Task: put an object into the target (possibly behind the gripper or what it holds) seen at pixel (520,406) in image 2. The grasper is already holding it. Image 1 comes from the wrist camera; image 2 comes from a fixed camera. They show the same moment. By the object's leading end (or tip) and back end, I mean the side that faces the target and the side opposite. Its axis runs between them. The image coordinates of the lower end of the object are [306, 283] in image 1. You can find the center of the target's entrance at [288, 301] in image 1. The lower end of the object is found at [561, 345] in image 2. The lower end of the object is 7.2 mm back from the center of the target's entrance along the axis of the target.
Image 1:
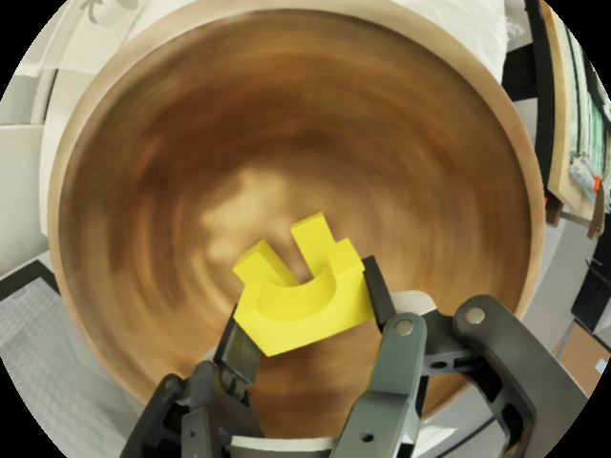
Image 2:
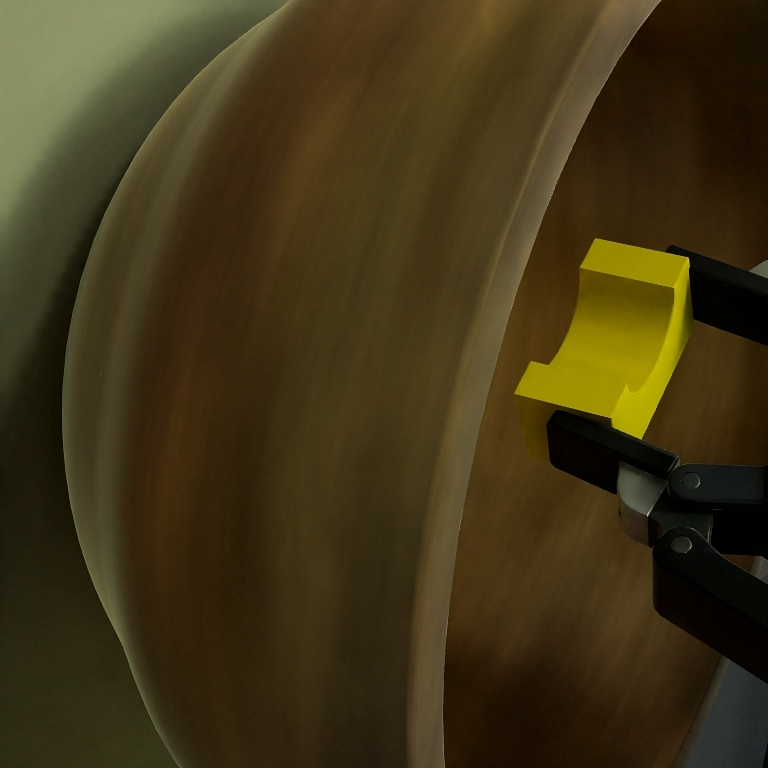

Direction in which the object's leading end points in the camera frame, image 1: [-0.03, -0.31, 0.95]
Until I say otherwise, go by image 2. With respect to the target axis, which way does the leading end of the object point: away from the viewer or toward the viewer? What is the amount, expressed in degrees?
Toward, 1 degree
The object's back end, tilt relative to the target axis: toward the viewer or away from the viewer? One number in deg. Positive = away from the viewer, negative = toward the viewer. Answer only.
1
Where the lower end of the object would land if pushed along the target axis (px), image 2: [538, 340]
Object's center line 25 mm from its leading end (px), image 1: [308, 312]
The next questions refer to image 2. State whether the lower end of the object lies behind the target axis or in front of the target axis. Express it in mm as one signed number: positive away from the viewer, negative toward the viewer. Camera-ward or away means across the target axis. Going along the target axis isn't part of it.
1.7
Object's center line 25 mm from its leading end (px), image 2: [642, 365]
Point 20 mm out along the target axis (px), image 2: [583, 422]
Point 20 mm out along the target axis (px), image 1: [286, 322]
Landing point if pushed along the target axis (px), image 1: [306, 277]
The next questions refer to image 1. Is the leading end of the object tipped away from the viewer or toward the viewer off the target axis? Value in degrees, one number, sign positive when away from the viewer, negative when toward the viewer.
-1
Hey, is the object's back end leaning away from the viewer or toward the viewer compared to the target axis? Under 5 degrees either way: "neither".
neither
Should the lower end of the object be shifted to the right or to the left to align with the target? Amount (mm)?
Left, 10.1 mm
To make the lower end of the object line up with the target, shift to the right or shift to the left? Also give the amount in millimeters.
Left, 10.1 mm
